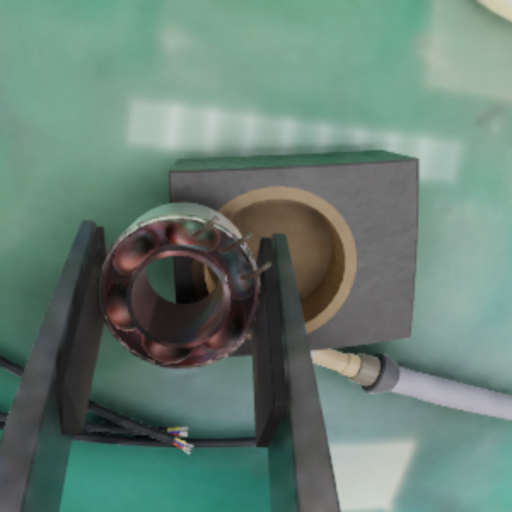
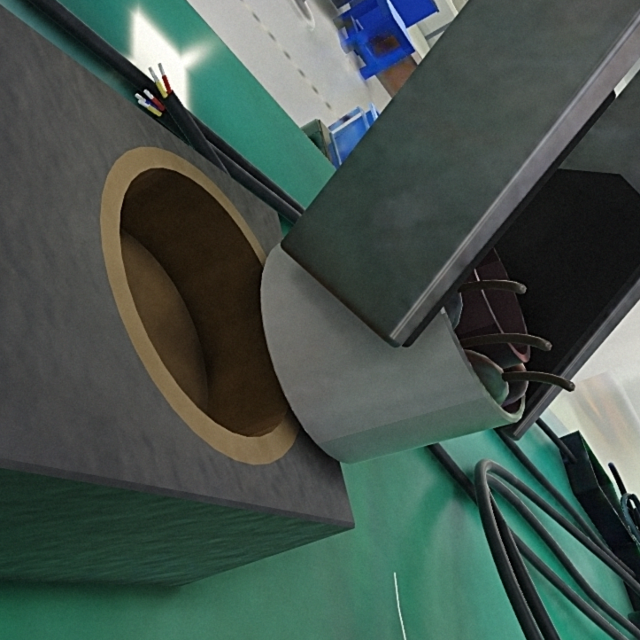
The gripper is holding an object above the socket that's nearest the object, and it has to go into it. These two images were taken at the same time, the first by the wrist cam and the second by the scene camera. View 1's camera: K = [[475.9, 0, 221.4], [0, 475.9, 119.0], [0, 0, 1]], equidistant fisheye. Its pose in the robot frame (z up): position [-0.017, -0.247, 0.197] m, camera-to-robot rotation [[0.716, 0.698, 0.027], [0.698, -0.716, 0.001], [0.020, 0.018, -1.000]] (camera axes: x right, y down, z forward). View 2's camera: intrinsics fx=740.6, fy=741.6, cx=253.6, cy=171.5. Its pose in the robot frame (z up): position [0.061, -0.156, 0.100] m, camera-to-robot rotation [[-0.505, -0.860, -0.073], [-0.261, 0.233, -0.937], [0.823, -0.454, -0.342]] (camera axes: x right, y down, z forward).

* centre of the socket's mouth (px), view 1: (276, 268)
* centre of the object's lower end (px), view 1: (183, 268)
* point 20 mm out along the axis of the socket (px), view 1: (284, 289)
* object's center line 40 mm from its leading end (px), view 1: (177, 304)
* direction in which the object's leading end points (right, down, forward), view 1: [-0.04, 0.08, 1.00]
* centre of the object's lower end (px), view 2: (322, 347)
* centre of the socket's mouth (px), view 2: (215, 293)
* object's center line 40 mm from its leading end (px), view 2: (514, 281)
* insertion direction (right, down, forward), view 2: [-0.82, 0.45, 0.34]
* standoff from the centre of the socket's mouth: 4 mm
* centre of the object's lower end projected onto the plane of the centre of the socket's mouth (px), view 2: (306, 353)
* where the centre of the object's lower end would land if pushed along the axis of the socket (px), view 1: (183, 264)
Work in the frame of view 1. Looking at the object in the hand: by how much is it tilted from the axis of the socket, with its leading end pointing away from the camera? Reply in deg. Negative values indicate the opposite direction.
5
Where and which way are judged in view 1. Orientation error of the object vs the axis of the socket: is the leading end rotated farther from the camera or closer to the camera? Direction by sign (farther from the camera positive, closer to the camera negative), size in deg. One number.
5
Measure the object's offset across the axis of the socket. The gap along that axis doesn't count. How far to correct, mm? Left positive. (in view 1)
-31 mm
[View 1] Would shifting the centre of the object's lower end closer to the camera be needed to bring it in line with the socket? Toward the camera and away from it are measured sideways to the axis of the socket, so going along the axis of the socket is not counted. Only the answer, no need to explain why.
no
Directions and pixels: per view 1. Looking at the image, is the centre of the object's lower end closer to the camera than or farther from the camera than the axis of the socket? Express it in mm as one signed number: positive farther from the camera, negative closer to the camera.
-5
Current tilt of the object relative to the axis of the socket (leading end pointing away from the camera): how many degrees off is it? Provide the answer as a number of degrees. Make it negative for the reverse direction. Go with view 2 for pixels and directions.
4
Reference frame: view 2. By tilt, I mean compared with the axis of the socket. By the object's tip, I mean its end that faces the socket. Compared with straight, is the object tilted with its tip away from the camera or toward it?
It's tilted with its tip away from the camera.
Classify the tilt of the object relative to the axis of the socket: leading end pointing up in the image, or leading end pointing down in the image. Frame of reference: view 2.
up
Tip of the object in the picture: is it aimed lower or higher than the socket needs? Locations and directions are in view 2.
higher
